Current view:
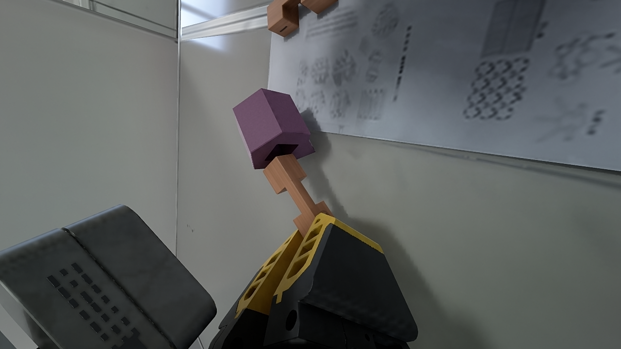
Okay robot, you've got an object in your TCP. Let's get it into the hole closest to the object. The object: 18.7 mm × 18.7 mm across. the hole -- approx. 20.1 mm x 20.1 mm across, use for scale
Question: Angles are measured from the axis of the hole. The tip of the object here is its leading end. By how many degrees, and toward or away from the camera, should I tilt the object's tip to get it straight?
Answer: 7 degrees, away from the camera.
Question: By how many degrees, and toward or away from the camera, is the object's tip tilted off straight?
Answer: 7 degrees, toward the camera.
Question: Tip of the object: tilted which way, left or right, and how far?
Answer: 8° to the left
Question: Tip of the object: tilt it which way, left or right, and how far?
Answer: 8° to the right
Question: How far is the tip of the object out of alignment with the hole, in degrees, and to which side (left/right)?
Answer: 8 degrees, left
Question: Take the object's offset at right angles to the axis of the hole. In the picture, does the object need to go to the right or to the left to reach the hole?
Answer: It needs to go to the right.
